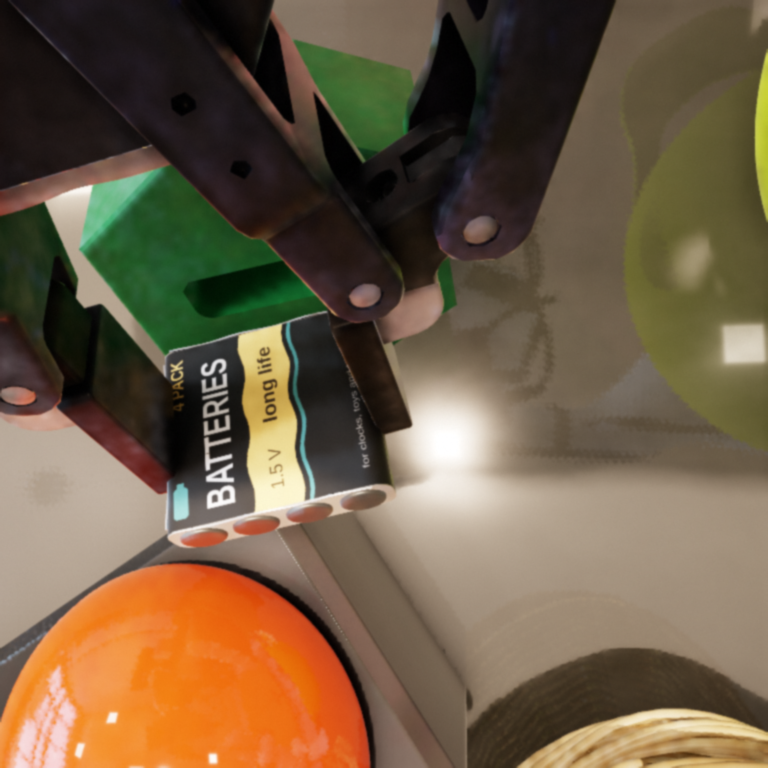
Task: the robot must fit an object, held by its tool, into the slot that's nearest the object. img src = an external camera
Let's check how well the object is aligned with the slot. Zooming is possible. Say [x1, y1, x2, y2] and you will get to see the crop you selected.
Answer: [30, 120, 410, 500]
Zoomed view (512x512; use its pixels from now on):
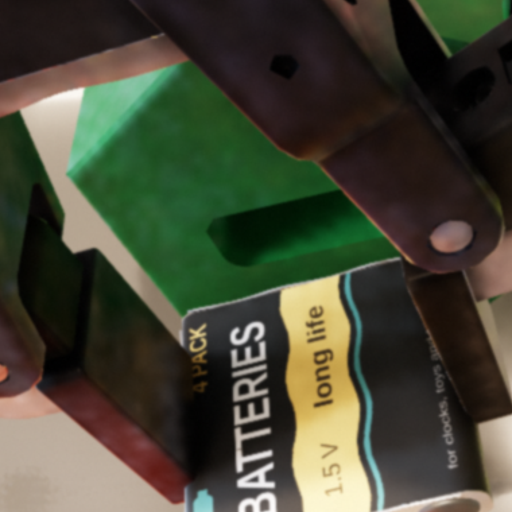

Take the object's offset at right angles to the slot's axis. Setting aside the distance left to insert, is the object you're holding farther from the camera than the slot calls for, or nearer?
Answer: Farther

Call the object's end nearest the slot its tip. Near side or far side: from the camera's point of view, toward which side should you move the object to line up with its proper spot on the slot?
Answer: Near side

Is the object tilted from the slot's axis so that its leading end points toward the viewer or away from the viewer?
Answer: Toward

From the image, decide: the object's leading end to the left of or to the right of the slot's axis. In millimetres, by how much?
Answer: 5 mm left

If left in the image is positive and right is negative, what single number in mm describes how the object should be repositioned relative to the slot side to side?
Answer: -5 mm

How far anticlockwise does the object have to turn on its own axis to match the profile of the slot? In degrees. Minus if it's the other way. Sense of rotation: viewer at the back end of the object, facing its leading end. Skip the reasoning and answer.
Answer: 0

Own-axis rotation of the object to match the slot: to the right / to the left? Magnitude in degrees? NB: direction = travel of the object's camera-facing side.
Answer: 0 degrees

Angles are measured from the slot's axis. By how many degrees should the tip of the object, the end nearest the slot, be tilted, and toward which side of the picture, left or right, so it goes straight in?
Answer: 4° to the right
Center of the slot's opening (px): [344, 217]
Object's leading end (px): [315, 295]
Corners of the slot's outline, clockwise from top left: [199, 221], [467, 159], [483, 213], [232, 270]
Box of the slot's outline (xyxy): [199, 159, 483, 270]
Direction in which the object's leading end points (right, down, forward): [-0.17, -0.85, 0.49]
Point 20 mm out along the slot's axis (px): [347, 308]
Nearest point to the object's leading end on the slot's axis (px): [346, 279]
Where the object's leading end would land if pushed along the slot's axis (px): [314, 233]
